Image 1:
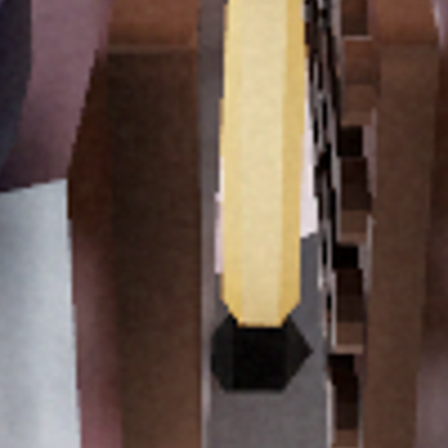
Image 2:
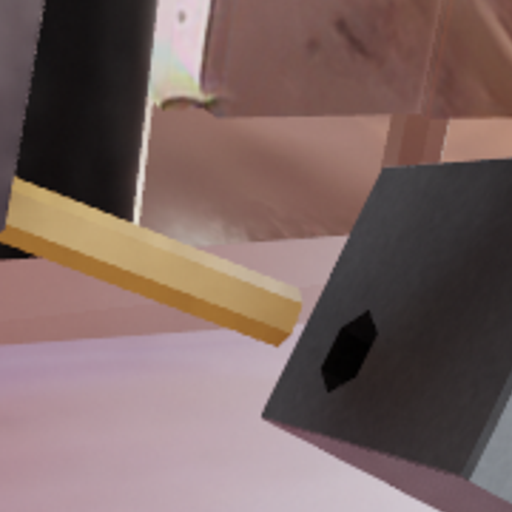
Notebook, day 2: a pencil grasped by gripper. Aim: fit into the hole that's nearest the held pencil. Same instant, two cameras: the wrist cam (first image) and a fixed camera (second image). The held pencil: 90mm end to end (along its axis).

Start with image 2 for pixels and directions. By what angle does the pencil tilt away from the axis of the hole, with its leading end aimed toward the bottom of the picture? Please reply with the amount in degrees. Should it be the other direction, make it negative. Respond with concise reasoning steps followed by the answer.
Leading end at (288, 318)
30 mm back along its center line: (17, 213)
If it were straight, that would be at (35, 180)
The difference has a component of 38.1 px toward the bottom of the picture
At about 10.32 px/mm, that's 38.1 / 10.32 = 3.7 mm
Its back end leans asin(3.7 / 30) = 7° that way, so its leading end points toward the top of the picture
Final answer: -7
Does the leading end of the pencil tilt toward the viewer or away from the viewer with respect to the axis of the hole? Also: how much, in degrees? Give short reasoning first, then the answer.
If it were straight, the pencil would be seen about 68° from end-on
It's seen about 71° from end-on
Its back end leans 71 - 68 = 3° away from the viewer, so its leading end points toward the viewer
Final answer: toward, 3 deg
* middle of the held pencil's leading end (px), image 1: (260, 300)
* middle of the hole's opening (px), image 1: (256, 350)
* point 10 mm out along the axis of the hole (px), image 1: (255, 283)
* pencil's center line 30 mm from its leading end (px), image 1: (263, 12)
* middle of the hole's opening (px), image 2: (348, 351)
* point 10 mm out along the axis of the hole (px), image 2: (269, 308)
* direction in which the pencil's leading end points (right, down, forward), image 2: [0.92, 0.33, 0.21]
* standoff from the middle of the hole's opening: 7.4 mm
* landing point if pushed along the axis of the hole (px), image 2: (347, 350)
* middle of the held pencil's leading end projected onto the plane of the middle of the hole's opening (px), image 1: (261, 349)
